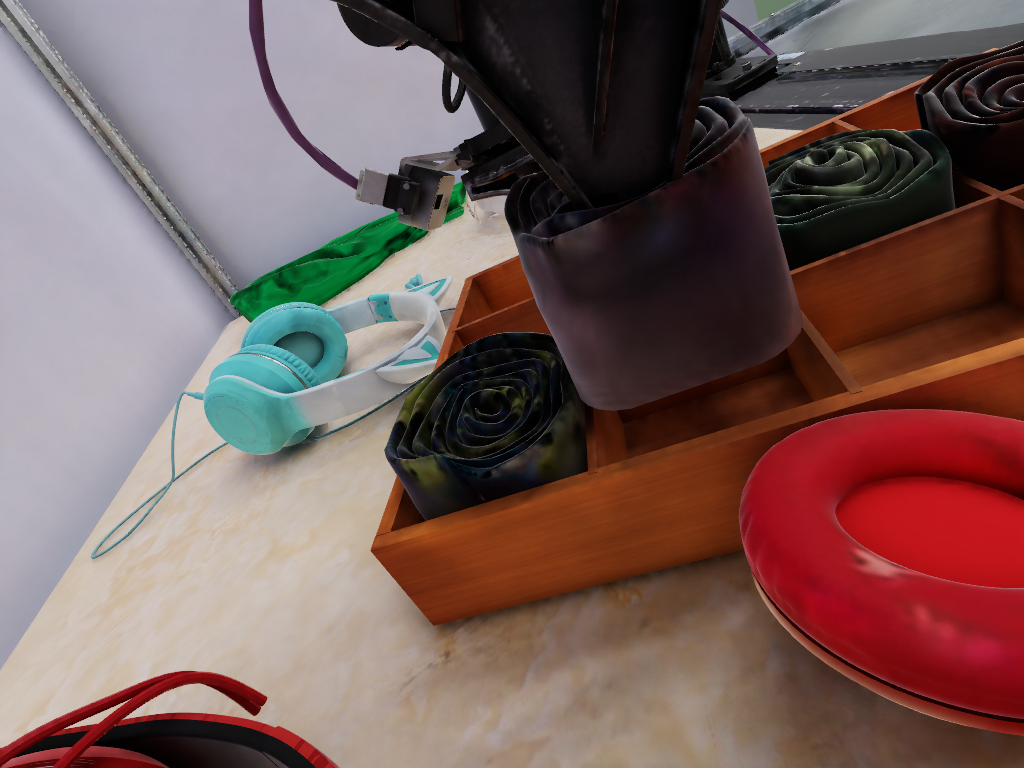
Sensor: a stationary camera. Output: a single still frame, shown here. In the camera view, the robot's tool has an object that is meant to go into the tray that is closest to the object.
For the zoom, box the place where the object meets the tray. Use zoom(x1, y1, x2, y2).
zoom(530, 140, 970, 580)
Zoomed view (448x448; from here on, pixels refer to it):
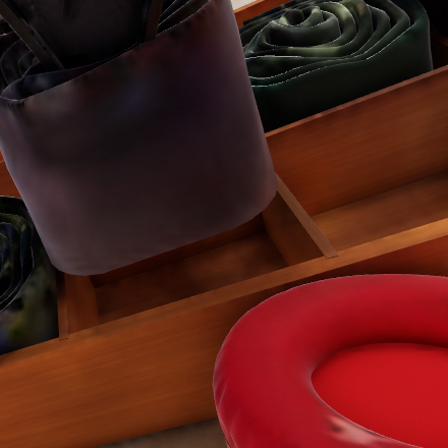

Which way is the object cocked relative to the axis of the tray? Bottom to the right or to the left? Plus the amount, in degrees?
right, 1 degree

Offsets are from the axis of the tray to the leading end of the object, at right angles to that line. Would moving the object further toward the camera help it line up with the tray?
Yes

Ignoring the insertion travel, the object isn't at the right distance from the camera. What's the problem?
It's too far from the camera.
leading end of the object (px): (149, 197)
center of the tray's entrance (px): (165, 230)
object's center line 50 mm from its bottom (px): (101, 78)
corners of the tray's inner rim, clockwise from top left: (59, 214), (244, 145), (324, 255), (68, 334)
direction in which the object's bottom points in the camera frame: [0.45, 0.77, 0.45]
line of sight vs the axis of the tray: 57 degrees
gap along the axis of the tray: 11.1 mm
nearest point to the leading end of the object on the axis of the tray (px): (156, 206)
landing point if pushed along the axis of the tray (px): (157, 221)
